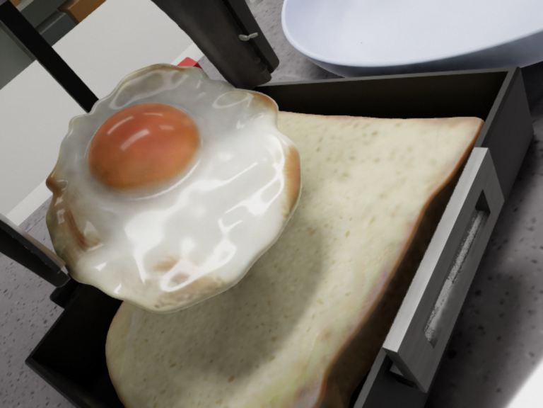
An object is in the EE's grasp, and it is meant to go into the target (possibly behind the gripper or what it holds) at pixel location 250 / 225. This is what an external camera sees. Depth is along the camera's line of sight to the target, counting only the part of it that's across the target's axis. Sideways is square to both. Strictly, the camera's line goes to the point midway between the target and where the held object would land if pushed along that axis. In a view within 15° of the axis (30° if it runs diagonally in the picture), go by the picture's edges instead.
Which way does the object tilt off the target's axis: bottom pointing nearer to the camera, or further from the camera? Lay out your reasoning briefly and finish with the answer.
If it were straight, the object would be seen about 62° from end-on
It's seen about 47° from end-on
Its top leans 62 - 47 = 15° nearer to the camera, so its bottom points further from the camera
=> Further
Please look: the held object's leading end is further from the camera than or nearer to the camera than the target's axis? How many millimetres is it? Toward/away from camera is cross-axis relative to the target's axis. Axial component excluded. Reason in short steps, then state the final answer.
Bottom at (166, 175), target at (250, 225)
Gap along the axis ≈ 28.2 mm
Pushed straight in, it lands at (211, 224)
Its miss has a component of 26.4 px further from the camera
Scale that way ≈ 1.64 px/mm
Offset = 26.4 / 1.64 = 16.1 mm
=> Further, 16.1 mm
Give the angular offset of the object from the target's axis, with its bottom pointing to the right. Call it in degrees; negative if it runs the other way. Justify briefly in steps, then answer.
Bottom at (166, 175)
10 mm back along its center line: (156, 155)
If it were straight, that would be at (148, 155)
The difference has a component of 6.4 px to the right
At about 3.06 px/mm, that's 6.4 / 3.06 = 2.1 mm
Its top leans asin(2.1 / 10) = 12° that way, so its bottom points to the left
=> -12
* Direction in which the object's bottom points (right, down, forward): [0.17, 0.61, 0.77]
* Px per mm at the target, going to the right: 2.8
